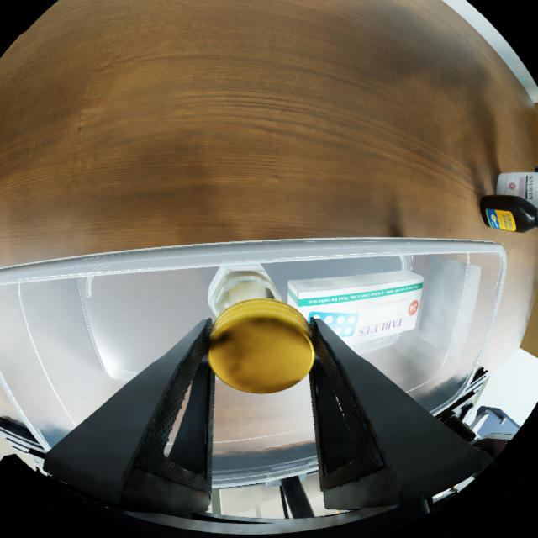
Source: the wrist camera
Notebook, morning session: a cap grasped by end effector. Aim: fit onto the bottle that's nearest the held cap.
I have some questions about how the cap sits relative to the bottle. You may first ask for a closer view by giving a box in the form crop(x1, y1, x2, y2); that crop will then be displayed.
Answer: crop(170, 250, 340, 420)
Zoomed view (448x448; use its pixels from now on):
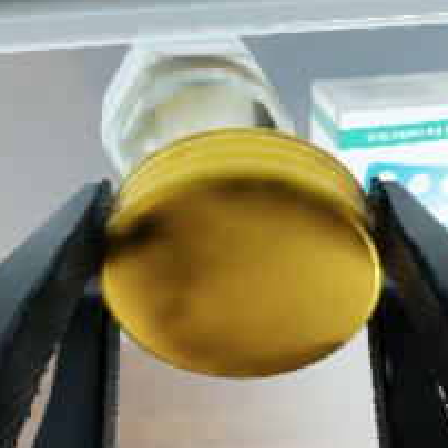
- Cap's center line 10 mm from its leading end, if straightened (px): (254, 278)
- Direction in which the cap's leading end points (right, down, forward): [-0.03, -0.35, 0.94]

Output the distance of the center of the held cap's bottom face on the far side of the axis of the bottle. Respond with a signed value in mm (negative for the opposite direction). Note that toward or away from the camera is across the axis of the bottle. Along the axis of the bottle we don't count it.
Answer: -0.1
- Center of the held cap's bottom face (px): (241, 243)
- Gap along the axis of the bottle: 32.8 mm
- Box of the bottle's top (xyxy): [120, 78, 292, 237]
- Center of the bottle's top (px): (208, 162)

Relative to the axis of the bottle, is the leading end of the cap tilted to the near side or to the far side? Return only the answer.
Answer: Near side

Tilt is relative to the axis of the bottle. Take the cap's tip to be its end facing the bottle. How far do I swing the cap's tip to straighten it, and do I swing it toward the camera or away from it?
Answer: 4°, away from the camera

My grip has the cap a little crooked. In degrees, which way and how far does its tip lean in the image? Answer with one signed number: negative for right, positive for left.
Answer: -13°

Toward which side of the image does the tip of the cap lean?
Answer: Right
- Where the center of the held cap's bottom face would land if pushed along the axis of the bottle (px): (210, 161)
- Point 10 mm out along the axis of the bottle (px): (215, 182)
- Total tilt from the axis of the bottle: 13 deg
